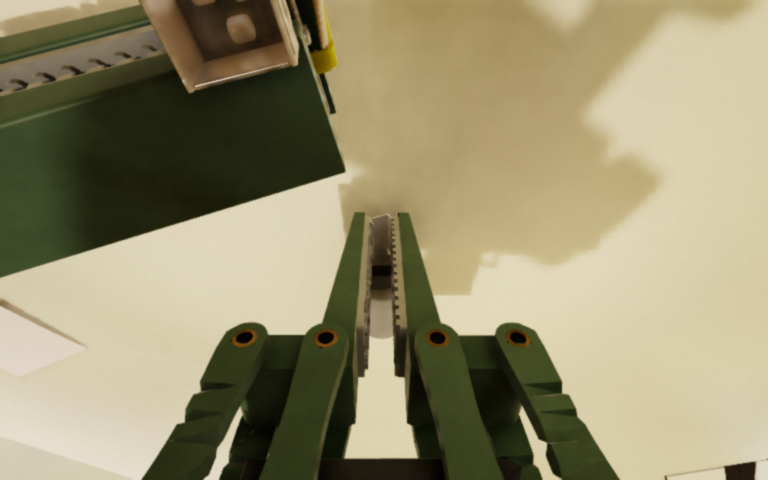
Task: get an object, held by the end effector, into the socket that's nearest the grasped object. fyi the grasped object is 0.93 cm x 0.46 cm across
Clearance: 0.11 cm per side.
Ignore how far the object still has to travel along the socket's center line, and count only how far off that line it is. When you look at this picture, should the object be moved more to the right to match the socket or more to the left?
left
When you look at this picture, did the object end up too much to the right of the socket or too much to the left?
right
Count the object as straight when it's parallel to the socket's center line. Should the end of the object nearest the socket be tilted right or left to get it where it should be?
right
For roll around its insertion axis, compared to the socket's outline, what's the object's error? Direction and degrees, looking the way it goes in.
Counterclockwise 24°
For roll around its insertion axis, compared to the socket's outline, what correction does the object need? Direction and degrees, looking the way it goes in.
Clockwise 24°
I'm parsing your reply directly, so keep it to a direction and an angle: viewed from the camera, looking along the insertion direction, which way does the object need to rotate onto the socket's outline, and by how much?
clockwise 24°
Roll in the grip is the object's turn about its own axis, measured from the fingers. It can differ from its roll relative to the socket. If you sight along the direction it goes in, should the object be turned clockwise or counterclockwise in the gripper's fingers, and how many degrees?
Clockwise, 23 degrees
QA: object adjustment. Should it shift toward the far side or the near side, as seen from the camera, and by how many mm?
Near side, 8.2 mm
